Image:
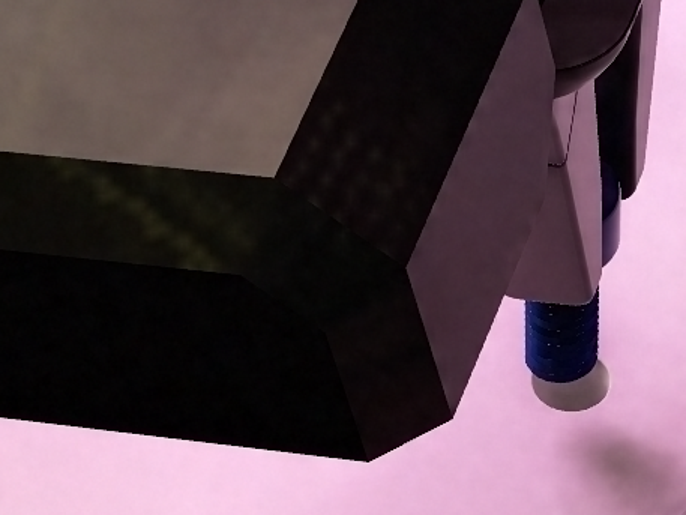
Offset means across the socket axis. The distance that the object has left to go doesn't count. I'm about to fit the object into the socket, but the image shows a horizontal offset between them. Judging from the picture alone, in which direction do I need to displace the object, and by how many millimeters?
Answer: Right, 1 mm.
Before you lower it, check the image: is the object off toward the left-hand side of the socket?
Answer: Yes
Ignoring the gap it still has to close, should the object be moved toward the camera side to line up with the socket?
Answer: No
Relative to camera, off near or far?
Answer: Near
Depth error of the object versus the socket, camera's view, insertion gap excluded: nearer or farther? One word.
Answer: nearer
